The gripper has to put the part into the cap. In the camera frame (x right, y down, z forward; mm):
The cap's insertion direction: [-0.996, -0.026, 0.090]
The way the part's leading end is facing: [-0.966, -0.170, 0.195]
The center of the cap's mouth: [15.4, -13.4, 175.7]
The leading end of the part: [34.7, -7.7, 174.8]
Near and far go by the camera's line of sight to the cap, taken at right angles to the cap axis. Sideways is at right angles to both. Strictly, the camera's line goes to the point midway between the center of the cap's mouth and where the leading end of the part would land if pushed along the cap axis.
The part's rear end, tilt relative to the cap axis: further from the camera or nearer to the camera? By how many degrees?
6.7 degrees nearer

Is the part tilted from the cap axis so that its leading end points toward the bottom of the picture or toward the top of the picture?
up

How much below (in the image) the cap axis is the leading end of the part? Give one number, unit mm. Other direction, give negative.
5

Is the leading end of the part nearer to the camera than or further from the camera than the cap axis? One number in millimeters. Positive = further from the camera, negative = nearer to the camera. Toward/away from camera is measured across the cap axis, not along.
0
